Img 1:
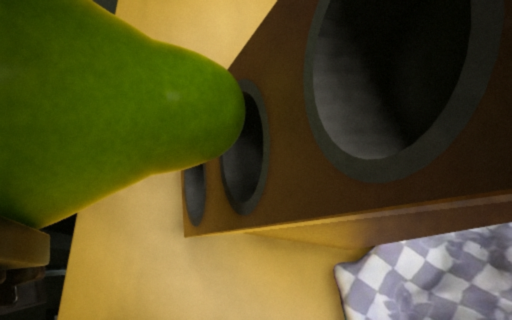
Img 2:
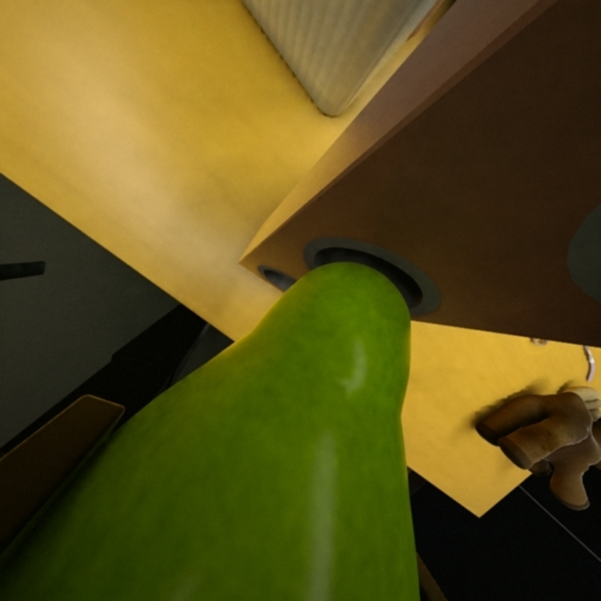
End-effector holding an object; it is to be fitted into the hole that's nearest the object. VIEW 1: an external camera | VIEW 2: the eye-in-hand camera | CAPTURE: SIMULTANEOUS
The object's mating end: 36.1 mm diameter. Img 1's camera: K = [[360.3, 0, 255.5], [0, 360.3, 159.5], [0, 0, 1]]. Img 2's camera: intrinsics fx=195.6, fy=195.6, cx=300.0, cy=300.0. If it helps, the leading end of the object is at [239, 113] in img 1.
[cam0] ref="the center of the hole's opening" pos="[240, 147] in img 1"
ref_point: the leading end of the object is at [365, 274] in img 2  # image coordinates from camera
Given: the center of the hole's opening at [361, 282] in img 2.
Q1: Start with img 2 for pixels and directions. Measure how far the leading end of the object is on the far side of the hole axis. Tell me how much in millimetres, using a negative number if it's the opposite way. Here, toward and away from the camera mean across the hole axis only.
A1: -13.4
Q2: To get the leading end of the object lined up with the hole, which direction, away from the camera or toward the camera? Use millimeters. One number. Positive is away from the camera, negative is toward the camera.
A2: 13.4
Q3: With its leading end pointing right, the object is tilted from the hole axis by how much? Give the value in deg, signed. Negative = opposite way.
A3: -0.4
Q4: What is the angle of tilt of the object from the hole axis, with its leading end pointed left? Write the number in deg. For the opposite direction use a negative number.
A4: 0.4
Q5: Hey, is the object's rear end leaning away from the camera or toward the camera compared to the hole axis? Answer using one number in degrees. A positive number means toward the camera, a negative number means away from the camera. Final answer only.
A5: -0.2
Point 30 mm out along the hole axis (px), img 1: [147, 146]
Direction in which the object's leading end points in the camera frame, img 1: [0.91, -0.01, 0.41]
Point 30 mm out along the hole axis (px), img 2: [321, 364]
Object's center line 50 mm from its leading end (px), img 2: [273, 462]
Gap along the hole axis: 3.3 mm
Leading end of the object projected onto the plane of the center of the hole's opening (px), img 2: [370, 264]
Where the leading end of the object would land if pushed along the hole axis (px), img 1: [249, 113]
